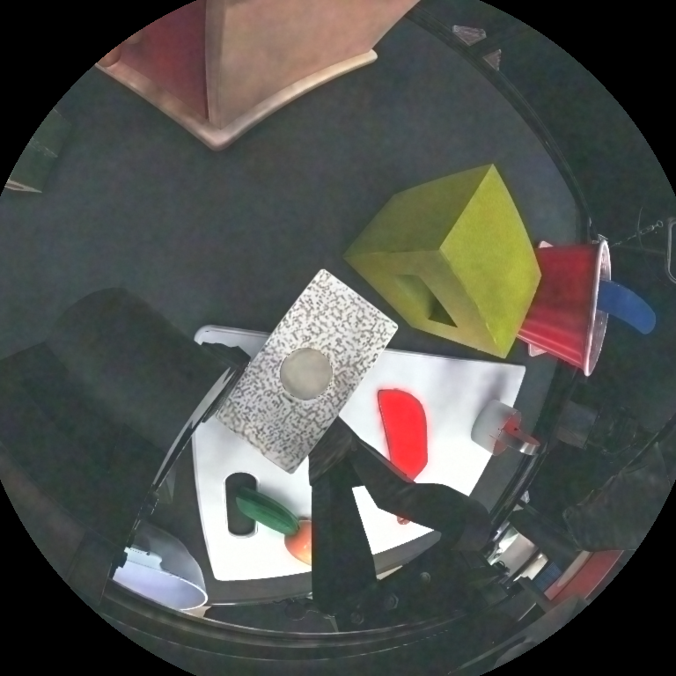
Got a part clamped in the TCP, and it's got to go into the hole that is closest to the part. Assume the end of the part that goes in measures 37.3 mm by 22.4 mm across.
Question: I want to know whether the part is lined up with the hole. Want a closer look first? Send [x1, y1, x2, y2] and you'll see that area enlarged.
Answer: [140, 150, 550, 560]
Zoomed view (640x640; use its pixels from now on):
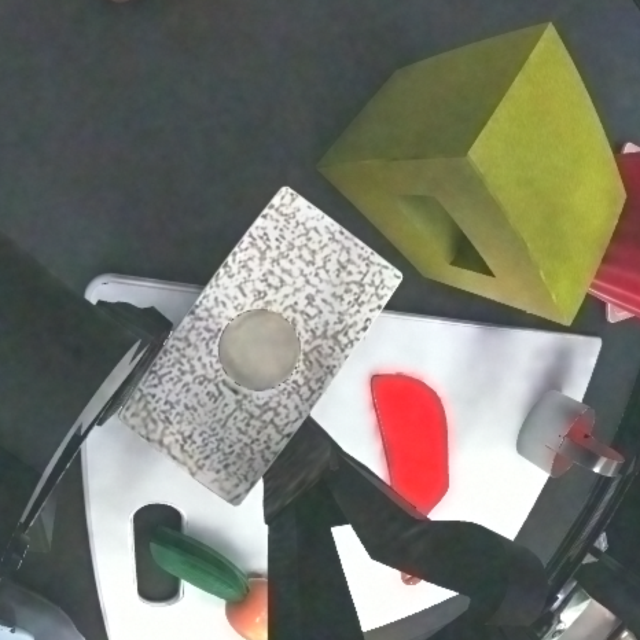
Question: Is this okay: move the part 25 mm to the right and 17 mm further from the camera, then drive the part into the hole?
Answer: No. Tilt the part's back end 2° to the left and 4° further from the camera, pivoting on its leading end. Roll it 19° clockwise, as seen from its back end. Then make that move, and slide it straight in.
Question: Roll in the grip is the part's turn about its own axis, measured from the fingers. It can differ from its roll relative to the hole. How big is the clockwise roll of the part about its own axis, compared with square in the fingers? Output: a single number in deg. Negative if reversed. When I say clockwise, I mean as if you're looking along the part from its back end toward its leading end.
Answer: -10
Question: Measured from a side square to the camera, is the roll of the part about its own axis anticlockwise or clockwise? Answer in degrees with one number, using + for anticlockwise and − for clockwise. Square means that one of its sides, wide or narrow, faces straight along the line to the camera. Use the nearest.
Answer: -7
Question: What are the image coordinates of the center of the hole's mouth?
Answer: [443, 235]
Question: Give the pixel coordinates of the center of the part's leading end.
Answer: [335, 236]
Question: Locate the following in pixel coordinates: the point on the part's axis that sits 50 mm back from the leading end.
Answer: [224, 395]
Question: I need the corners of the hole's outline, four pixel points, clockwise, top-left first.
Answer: [385, 193], [435, 196], [497, 278], [448, 264]
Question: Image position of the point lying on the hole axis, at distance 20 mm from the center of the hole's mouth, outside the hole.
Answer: [409, 286]
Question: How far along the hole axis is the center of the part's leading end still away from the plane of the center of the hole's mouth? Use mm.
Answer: 25 mm
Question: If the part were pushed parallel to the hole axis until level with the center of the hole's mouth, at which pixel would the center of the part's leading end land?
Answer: [386, 168]
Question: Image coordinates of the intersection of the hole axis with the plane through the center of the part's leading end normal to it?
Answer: [400, 298]
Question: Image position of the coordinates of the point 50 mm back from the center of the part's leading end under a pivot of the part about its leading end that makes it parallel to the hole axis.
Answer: [222, 389]
